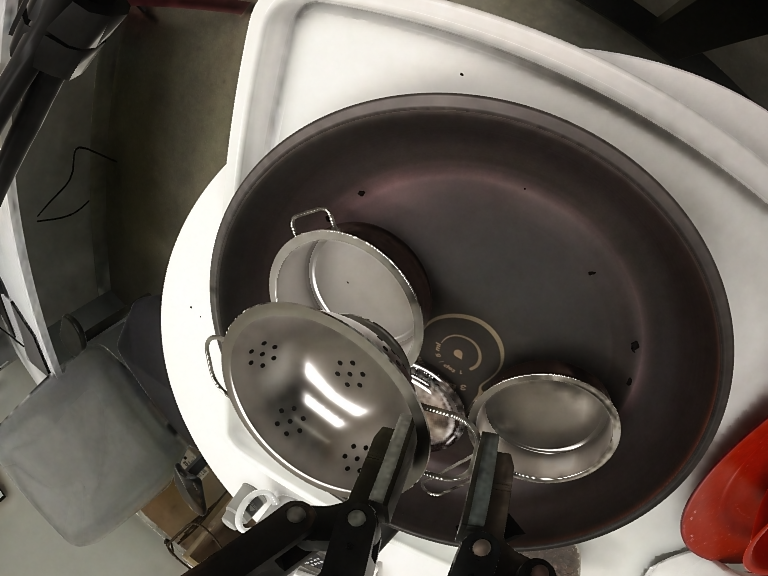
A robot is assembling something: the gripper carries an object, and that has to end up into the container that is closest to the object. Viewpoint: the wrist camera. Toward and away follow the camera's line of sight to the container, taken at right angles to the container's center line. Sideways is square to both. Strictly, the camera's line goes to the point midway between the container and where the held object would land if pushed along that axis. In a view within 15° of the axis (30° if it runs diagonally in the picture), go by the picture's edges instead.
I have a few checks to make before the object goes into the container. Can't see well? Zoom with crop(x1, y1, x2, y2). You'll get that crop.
crop(180, 120, 630, 570)
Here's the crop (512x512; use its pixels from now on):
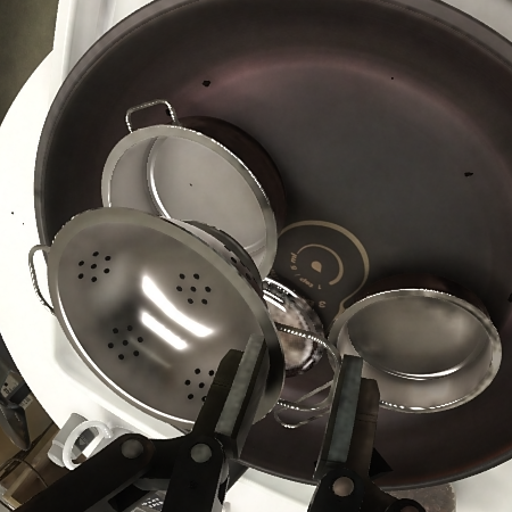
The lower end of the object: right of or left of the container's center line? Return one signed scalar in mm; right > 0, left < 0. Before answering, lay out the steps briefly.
Leading end at (201, 280), container at (180, 221)
Gap along the axis ≈ 32.4 mm
Pushed straight in, it lands at (231, 240)
Its miss has a component of 50.9 px right
Scale that way ≈ 2.06 px/mm
Offset = 50.9 / 2.06 = 24.7 mm
Answer: 24.7
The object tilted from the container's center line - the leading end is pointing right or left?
Right
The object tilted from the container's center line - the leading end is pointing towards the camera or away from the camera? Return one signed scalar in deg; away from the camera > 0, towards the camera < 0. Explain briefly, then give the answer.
Leading end at (201, 280)
30 mm back along its center line: (164, 320)
If it were straight, that would be at (165, 326)
The difference has a component of 3.6 px towards the camera
At about 1.52 px/mm, that's 3.6 / 1.52 = 2.4 mm
Its back end leans asin(2.4 / 30) = 5° that way, so its leading end points away from the camera
Answer: 5
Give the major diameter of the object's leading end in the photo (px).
132 px
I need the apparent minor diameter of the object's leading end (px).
97 px
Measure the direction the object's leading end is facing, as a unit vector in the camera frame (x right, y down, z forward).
[0.40, -0.35, 0.85]
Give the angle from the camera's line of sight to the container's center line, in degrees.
44 degrees
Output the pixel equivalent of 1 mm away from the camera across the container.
1.5
